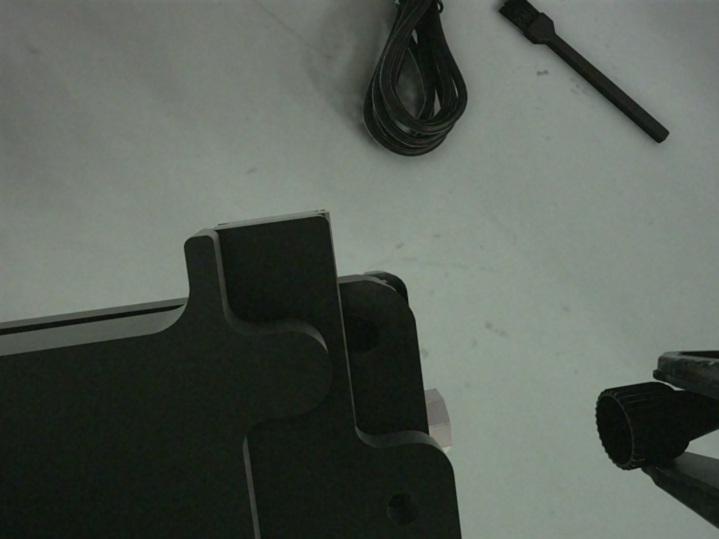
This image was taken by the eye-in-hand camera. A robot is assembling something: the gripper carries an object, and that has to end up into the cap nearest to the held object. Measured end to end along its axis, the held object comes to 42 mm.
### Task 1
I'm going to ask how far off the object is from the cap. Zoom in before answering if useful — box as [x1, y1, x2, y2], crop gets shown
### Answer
[360, 199, 700, 539]
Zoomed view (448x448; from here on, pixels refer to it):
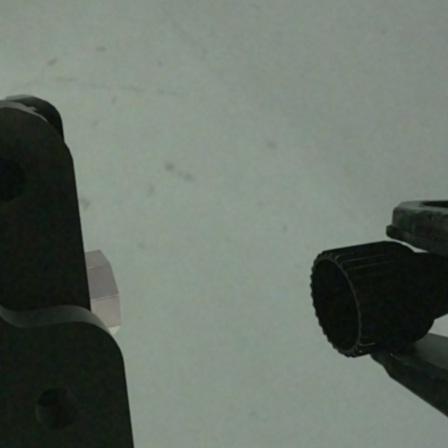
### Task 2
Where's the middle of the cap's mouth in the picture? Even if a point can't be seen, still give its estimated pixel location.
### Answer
(334, 304)
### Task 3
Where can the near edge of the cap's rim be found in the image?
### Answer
(355, 301)
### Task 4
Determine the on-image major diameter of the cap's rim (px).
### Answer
93
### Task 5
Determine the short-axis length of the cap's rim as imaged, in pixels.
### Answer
40
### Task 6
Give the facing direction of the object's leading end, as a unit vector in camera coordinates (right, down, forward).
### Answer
[0.97, -0.16, 0.19]
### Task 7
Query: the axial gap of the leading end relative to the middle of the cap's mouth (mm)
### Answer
33.8
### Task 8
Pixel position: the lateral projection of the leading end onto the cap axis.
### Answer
(116, 349)
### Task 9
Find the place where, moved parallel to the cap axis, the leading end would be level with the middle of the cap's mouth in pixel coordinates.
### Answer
(325, 248)
